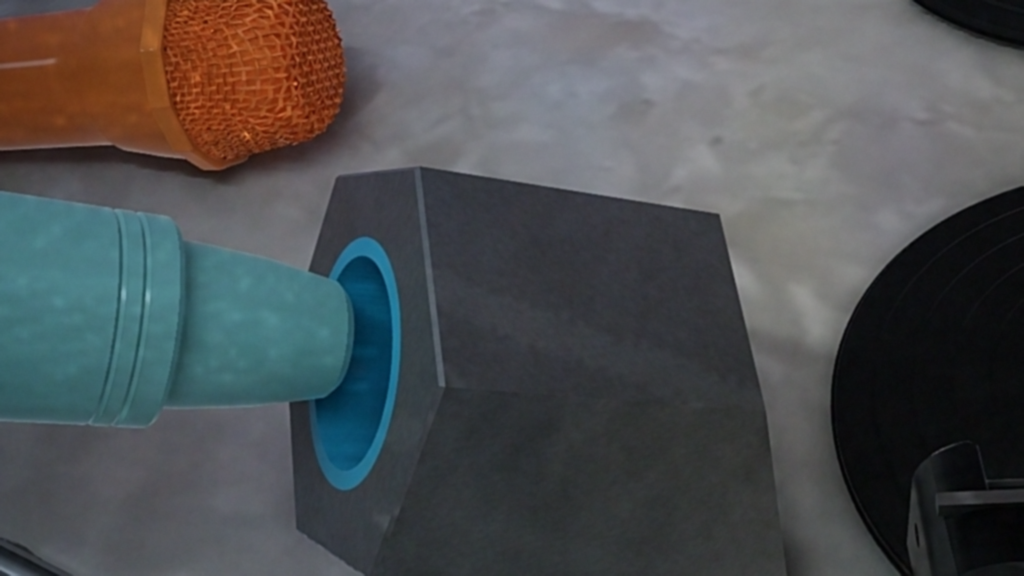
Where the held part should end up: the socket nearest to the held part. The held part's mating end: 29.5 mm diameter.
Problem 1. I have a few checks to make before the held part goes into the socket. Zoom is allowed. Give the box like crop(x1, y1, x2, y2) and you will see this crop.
crop(0, 10, 550, 560)
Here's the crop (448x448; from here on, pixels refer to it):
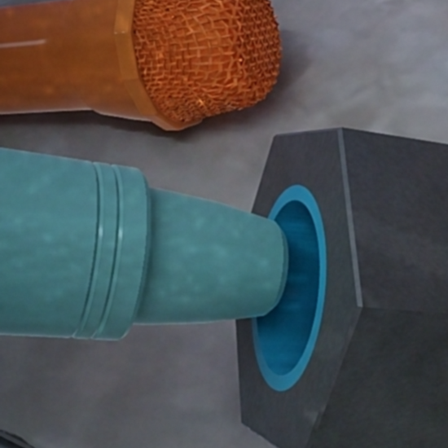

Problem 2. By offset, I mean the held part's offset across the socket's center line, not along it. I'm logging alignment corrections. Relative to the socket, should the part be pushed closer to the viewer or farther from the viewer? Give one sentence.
It should be pushed closer to the viewer.

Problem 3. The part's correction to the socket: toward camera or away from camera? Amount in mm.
Toward camera, 2 mm.

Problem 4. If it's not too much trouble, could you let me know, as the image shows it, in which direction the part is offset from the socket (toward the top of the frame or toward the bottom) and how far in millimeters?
Toward the top of the frame, 3 mm

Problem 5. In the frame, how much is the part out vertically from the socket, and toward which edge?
3 mm, toward the top edge

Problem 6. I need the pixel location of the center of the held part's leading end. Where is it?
(274, 268)

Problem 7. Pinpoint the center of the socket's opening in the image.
(285, 287)

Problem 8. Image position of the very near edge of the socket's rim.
(318, 290)

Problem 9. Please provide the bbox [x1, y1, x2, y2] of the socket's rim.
[256, 199, 319, 374]

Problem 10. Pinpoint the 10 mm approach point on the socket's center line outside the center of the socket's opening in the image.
(232, 282)

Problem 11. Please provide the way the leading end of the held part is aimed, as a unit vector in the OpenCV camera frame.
[0.89, 0.11, 0.45]

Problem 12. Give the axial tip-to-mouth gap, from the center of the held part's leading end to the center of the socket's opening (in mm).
2

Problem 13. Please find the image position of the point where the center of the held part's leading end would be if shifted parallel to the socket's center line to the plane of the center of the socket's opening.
(283, 269)

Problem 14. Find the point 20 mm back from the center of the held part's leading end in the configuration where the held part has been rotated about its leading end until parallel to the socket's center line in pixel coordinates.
(164, 258)
